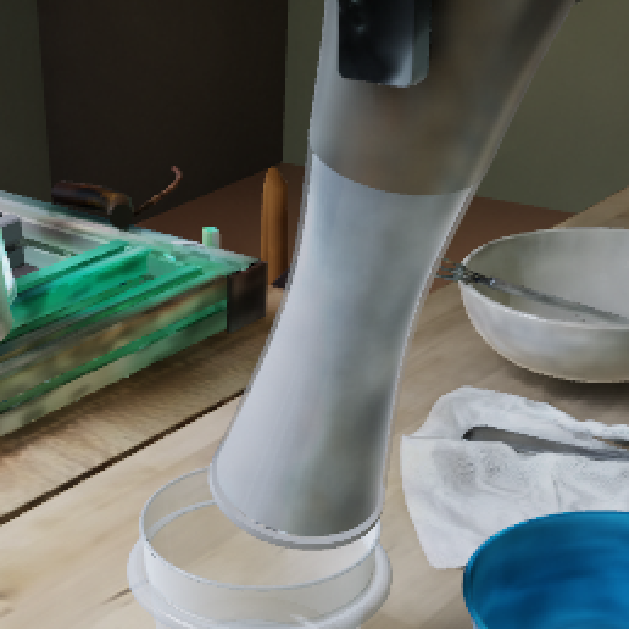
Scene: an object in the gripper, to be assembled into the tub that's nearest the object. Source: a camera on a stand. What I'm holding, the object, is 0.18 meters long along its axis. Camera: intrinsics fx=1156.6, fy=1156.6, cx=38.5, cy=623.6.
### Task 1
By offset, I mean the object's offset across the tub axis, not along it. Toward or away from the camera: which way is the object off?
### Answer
Away from the camera
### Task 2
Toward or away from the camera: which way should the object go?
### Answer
Toward the camera
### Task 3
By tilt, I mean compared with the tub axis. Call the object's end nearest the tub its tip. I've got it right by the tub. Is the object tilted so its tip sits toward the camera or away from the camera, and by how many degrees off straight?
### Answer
Tip away from the camera, 12.2°
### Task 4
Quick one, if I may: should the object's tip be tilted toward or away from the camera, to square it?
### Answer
Toward
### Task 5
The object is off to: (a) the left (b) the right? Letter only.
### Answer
b
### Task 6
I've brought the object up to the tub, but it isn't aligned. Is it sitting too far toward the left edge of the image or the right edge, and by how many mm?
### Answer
The right edge, 12.5 mm
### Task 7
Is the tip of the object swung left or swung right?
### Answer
It's swung left.
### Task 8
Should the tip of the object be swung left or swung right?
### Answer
It should be swung right.
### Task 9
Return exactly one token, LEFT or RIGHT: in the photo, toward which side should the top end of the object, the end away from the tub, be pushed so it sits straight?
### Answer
LEFT
